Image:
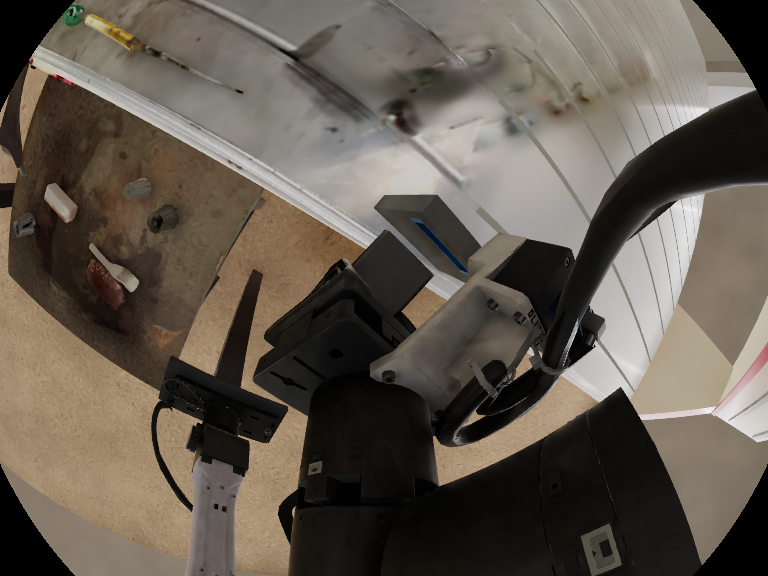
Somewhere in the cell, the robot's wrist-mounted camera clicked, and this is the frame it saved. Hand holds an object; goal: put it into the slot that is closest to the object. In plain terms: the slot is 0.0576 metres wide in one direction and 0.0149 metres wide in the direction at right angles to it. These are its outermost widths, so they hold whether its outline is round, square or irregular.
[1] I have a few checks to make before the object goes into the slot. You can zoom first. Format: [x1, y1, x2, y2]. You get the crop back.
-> [350, 140, 520, 310]
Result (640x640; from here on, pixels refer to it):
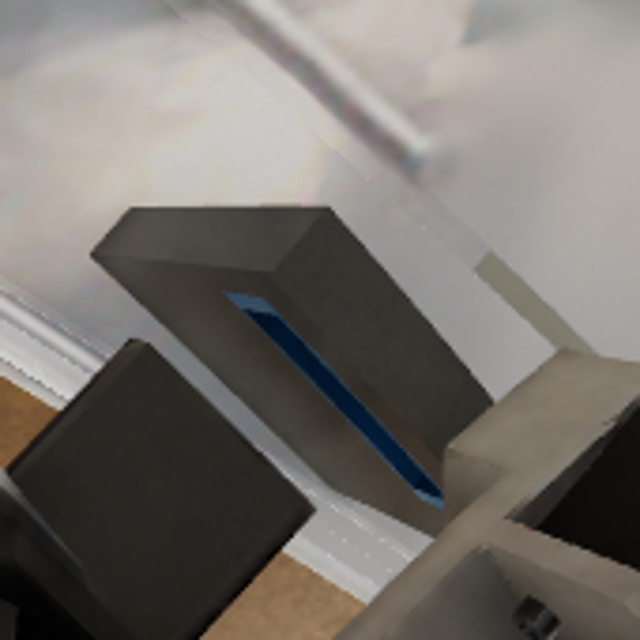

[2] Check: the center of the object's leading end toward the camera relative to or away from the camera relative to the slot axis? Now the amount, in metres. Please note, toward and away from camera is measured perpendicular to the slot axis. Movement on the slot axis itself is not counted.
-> Hard to tell from this view: probably between 0.006 m toward and 0.008 m away. A closer look or another angle would help.

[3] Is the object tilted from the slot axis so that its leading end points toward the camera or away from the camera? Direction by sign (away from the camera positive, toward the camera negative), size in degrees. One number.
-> 0

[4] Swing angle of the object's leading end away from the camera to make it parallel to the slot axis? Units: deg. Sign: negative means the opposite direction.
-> 0

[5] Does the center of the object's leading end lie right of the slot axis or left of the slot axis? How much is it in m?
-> left, 0.017 m

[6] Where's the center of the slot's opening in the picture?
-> (351,408)

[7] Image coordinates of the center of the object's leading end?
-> (228,425)

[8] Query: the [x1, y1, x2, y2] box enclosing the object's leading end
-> [131, 336, 318, 509]

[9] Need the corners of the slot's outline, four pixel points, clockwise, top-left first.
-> (241,308), (276,315), (452,504), (412,487)

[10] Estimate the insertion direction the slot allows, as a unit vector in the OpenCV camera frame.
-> [0.64, -0.77, -0.01]

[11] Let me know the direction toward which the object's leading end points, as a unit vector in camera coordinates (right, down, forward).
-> [0.65, -0.76, -0.01]

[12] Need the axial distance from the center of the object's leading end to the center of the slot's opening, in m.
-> 0.018 m

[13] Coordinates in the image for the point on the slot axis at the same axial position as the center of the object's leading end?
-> (296,477)

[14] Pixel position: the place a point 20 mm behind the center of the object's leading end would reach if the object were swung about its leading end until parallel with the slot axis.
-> (164,502)

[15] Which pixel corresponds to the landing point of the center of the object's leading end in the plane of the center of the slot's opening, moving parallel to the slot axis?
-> (284,358)

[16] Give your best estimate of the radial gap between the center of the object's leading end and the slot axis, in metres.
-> 0.017 m
